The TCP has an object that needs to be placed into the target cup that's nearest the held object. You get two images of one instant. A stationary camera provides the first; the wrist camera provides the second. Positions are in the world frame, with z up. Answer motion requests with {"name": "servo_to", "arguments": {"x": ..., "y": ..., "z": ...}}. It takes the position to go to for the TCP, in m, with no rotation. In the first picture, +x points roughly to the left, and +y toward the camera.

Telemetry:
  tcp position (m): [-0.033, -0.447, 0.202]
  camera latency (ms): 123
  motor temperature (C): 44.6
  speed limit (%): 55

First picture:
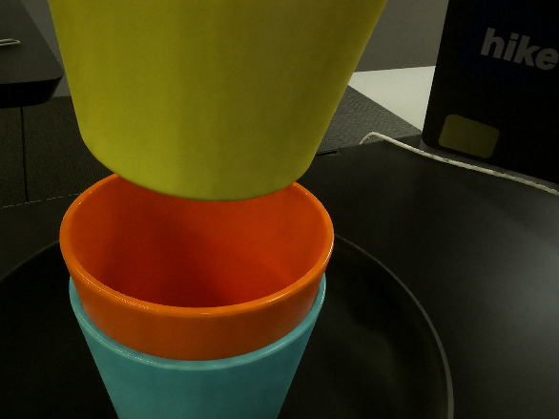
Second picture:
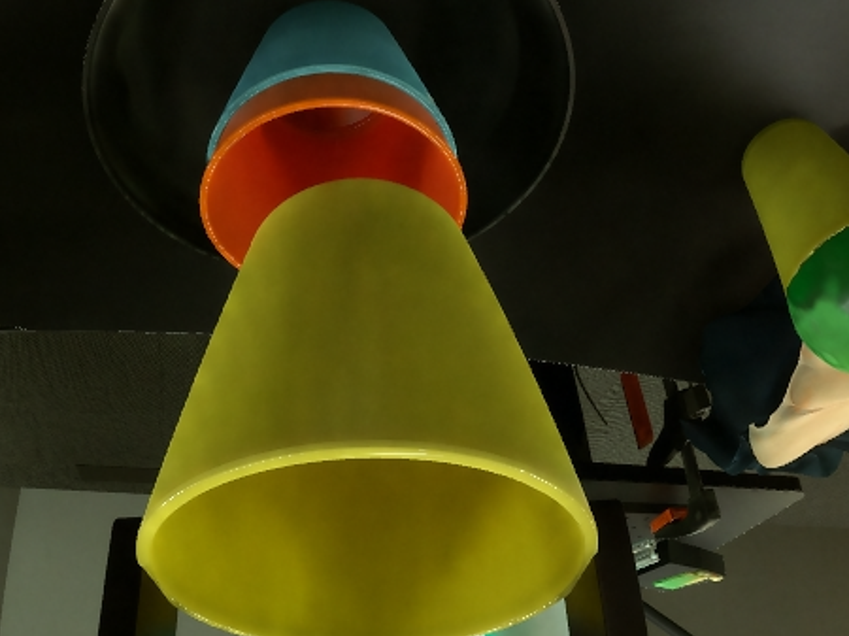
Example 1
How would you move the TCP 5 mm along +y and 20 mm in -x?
{"name": "servo_to", "arguments": {"x": -0.053, "y": -0.442, "z": 0.202}}

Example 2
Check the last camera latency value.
123 ms

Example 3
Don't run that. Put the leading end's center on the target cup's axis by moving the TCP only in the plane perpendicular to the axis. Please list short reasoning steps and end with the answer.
Now at [-0.033, -0.447, 0.202]
Move by [0.000, -0.010, 0.000]
x: -0.033 + 0.000 = -0.033
y: -0.447 - 0.010 = -0.457
z: 0.202 + 0.000 = 0.202
Answer: {"name": "servo_to", "arguments": {"x": -0.033, "y": -0.457, "z": 0.202}}
